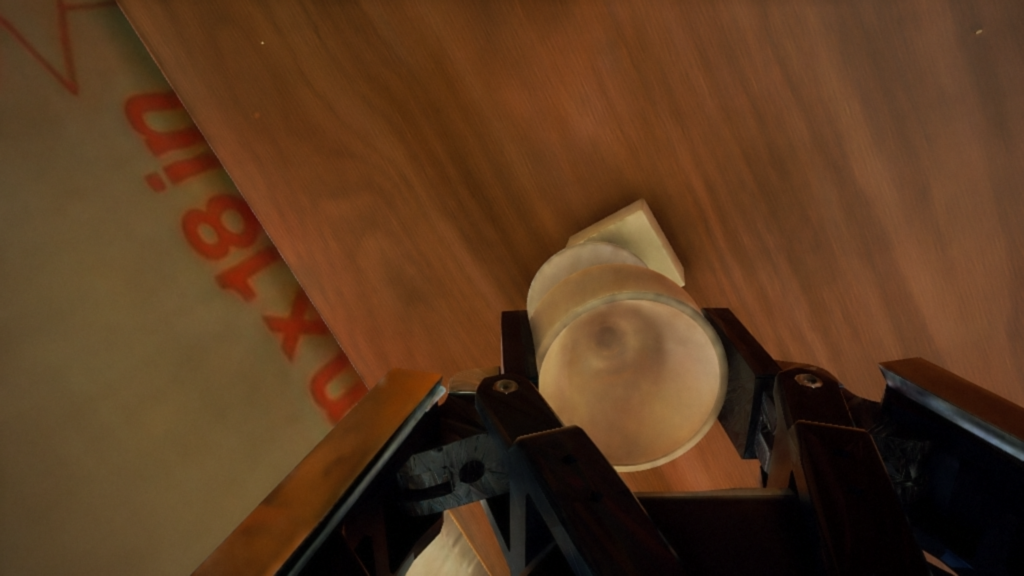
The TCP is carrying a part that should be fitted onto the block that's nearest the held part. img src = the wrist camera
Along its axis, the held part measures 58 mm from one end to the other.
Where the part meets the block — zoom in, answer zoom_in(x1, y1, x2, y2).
zoom_in(390, 160, 700, 470)
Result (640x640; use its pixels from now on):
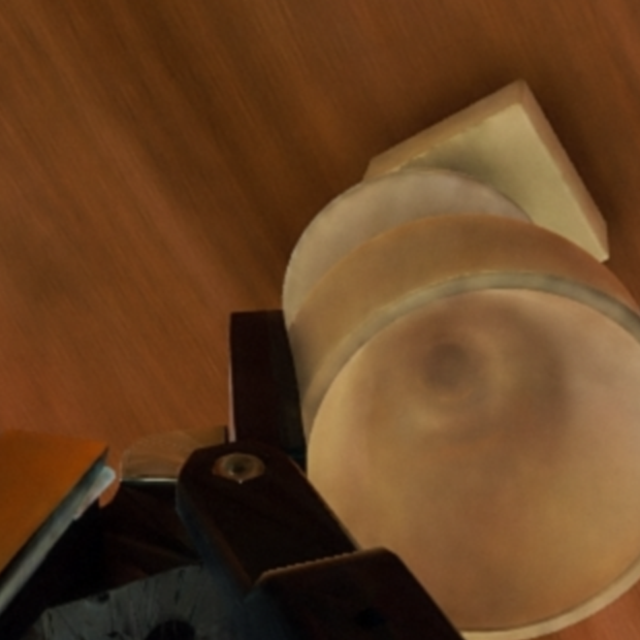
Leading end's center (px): (416, 297)

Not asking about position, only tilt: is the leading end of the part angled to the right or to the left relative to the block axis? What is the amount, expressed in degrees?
Left, 12.9°

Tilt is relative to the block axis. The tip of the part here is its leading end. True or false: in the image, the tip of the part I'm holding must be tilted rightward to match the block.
True
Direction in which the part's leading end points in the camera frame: [-0.03, -0.31, 0.95]
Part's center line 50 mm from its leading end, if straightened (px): (379, 468)
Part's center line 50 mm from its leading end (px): (481, 438)

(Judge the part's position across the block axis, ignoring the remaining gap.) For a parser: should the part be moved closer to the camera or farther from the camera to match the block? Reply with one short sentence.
It should be moved closer to the camera.

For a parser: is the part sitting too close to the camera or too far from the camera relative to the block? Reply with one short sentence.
It is too far from the camera.
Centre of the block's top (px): (482, 223)
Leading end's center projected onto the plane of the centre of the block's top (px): (422, 270)

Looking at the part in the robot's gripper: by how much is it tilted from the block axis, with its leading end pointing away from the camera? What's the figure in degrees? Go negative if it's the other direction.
+6.7

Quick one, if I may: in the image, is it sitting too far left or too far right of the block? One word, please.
left

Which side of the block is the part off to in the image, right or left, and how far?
Left, 8.0 mm
